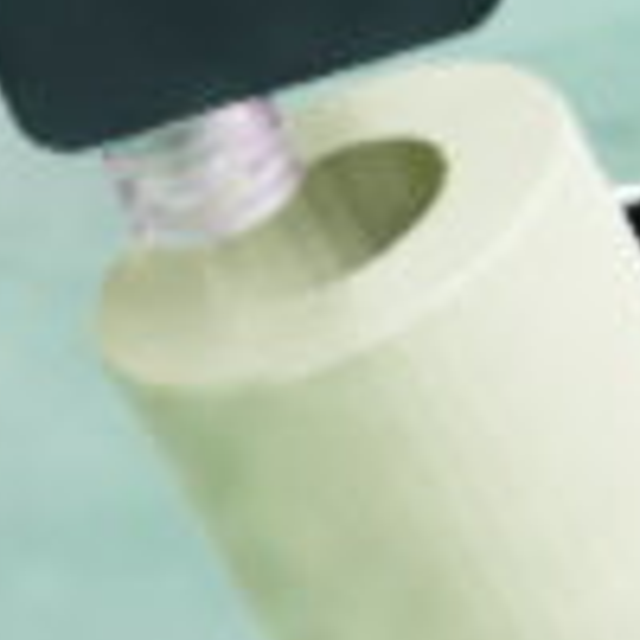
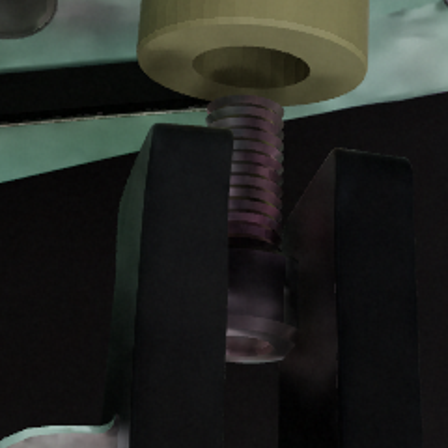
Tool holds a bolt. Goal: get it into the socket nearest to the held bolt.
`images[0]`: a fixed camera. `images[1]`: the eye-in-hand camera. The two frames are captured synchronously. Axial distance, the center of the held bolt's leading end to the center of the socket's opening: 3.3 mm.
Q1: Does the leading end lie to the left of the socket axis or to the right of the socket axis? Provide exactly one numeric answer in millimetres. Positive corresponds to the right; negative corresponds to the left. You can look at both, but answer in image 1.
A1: -3.6
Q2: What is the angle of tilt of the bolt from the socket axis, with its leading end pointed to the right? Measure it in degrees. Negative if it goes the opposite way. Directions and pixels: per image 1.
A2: -5.1
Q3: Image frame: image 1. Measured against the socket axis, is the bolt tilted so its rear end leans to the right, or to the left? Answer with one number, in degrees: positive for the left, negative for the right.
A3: -5.1
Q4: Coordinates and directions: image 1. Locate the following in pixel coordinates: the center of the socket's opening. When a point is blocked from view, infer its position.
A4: x=326, y=219
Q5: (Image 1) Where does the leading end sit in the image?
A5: x=218, y=196
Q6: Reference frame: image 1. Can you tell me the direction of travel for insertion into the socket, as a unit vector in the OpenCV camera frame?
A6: [0.39, 0.82, 0.41]
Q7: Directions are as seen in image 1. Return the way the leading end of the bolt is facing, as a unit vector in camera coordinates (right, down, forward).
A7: [0.31, 0.86, 0.41]
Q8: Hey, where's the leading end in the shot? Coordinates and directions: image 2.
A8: x=245, y=111
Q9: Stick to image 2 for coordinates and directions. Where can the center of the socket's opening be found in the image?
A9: x=251, y=68
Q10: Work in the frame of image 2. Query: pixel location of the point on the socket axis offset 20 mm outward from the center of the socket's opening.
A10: x=240, y=268
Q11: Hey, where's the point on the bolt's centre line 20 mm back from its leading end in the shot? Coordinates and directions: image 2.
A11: x=238, y=307
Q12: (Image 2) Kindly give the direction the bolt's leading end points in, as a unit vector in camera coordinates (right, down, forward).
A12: [0.08, -0.84, 0.54]
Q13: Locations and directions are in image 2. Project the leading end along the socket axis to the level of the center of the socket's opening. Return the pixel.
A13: x=246, y=80
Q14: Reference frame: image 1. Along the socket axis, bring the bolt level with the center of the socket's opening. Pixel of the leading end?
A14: x=251, y=256
